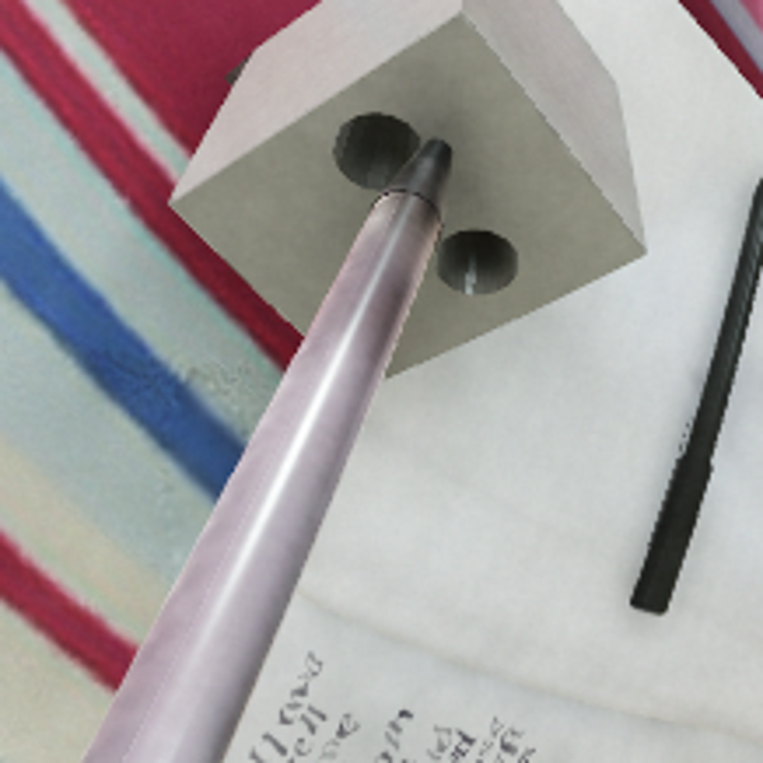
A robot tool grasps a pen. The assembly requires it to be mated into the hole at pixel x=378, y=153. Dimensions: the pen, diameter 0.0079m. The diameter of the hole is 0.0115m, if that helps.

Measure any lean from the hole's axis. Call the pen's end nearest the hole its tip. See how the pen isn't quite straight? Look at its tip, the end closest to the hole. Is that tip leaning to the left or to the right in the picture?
Right
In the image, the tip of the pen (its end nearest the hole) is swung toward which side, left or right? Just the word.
right
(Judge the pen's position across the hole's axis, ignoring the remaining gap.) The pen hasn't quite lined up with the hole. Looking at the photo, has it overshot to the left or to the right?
It has overshot to the right.
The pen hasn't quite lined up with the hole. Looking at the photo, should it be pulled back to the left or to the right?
It should be pulled back to the left.
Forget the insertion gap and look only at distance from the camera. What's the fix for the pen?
Move it away from the camera.
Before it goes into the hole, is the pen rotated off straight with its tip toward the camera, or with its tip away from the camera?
It's rotated with its tip away from the camera.
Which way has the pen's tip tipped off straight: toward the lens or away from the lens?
Away from the lens, by 3°.
